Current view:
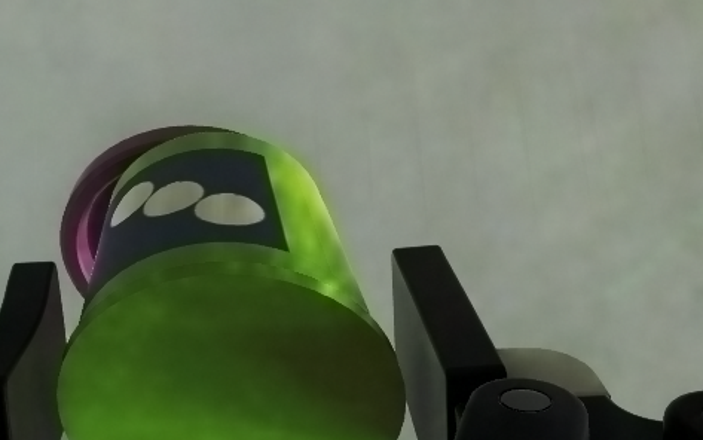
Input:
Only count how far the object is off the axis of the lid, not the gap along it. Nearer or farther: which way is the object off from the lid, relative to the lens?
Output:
Nearer

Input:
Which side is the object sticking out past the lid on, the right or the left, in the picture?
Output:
right

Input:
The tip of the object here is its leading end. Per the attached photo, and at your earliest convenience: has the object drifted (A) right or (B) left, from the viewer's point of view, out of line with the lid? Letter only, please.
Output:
A

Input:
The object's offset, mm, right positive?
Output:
3.0 mm

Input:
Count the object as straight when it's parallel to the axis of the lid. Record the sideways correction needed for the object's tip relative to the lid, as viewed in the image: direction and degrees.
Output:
Right, 4.7°

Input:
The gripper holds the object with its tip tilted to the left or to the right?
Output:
The tip is tilted to the left.

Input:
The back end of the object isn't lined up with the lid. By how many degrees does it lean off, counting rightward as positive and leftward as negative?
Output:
+4.7°

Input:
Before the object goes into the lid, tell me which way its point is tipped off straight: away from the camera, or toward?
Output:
Away

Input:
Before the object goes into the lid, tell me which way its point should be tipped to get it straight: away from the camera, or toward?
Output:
Toward

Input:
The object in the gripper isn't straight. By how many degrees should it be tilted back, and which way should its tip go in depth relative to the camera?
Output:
2.4°, tip toward the camera
